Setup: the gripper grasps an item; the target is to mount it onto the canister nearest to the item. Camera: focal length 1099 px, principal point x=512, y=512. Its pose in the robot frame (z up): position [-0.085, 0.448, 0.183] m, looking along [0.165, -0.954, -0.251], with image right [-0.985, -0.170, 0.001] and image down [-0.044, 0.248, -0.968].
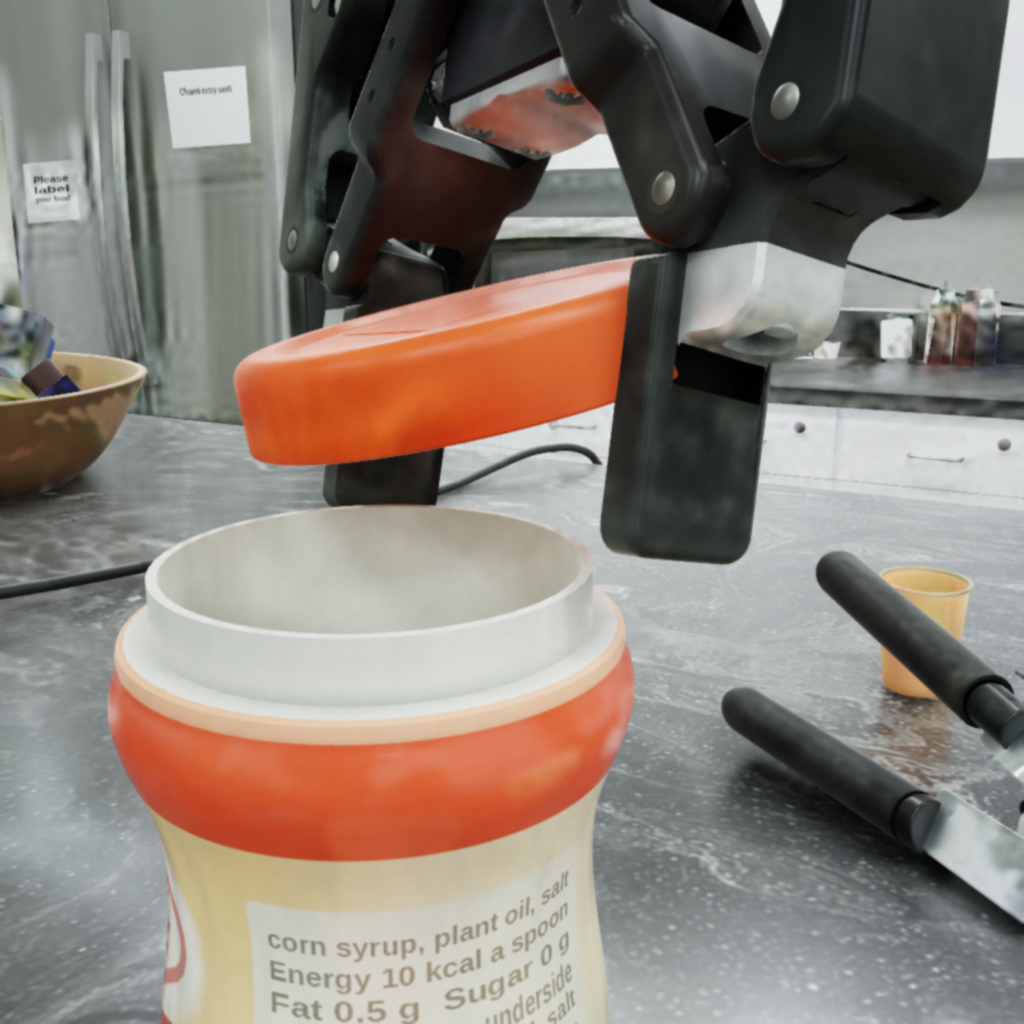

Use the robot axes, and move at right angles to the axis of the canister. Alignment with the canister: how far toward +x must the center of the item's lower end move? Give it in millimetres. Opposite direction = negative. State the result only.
+13
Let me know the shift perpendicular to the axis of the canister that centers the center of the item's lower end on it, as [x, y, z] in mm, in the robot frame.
[12.8, 19.8, 0.0]
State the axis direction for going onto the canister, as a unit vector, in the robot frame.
[0.00, 0.00, -1.00]
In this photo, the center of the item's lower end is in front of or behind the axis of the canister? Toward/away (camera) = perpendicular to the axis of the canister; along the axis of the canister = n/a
Behind
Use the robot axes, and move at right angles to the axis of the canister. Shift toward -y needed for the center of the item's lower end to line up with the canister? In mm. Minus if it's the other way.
-20
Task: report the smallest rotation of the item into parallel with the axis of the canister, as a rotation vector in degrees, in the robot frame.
[3, -12, 0]
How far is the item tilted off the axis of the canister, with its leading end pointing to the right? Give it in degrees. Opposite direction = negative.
+13
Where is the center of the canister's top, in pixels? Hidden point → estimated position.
x=374, y=557
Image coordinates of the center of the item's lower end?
x=485, y=393
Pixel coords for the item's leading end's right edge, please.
x=716, y=339
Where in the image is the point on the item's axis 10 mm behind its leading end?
x=471, y=330
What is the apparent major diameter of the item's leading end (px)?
483
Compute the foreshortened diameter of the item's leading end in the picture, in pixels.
75
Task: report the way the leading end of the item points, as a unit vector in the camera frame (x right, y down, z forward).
[0.22, 0.94, 0.26]
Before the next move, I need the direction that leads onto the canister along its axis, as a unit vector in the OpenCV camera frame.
[0.00, 0.97, 0.25]
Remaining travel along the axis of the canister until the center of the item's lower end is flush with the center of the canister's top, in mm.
22 mm
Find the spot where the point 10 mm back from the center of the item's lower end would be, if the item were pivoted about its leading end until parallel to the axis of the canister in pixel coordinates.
x=485, y=329
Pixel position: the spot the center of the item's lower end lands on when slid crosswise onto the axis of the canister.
x=369, y=411
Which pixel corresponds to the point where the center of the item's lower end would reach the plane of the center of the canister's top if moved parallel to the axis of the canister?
x=486, y=526
